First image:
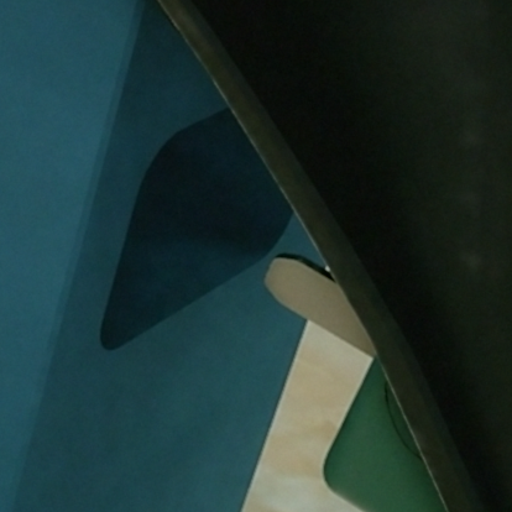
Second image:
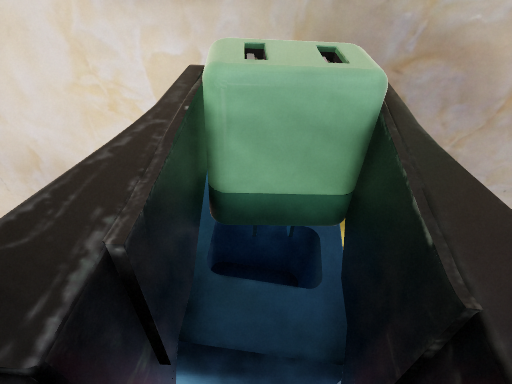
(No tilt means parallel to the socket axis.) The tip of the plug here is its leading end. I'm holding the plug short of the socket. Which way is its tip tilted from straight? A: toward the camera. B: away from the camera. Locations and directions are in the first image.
A
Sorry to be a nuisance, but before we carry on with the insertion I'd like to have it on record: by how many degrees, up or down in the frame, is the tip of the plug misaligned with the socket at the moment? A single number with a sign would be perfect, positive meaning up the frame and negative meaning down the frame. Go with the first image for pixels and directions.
+2°
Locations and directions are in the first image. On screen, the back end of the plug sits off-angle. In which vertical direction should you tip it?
Up
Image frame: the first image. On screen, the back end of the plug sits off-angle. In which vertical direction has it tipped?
Down
